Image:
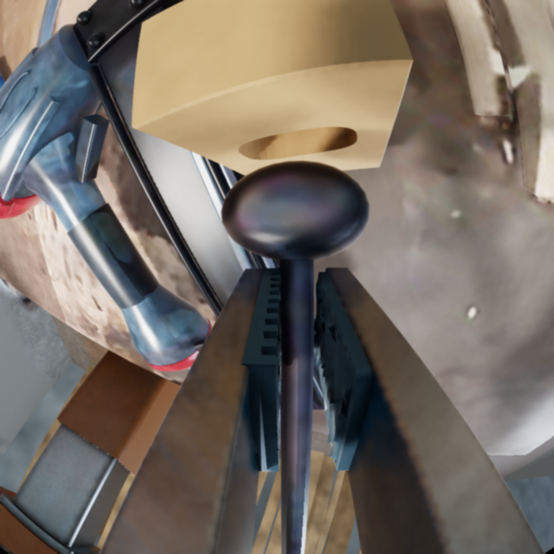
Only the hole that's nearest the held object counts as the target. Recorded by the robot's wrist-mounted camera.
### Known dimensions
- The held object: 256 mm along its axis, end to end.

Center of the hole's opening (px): (298, 144)
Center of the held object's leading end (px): (293, 168)
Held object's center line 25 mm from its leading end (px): (295, 257)
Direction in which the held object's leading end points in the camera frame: [-0.01, -1.00, 0.02]
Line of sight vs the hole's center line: 71°
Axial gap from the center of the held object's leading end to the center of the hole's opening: 12.5 mm
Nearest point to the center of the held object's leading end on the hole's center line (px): (302, 179)
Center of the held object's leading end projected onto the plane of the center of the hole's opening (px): (288, 127)
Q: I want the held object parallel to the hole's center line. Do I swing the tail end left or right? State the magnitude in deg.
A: 4° right
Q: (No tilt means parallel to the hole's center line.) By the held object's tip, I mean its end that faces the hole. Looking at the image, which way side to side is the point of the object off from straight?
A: Right
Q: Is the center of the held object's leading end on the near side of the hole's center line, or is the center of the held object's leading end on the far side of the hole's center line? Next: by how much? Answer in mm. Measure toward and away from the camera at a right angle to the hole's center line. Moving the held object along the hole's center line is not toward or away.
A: 16.0 mm to the near side
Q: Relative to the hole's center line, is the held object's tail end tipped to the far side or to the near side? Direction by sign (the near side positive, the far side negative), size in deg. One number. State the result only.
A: 9
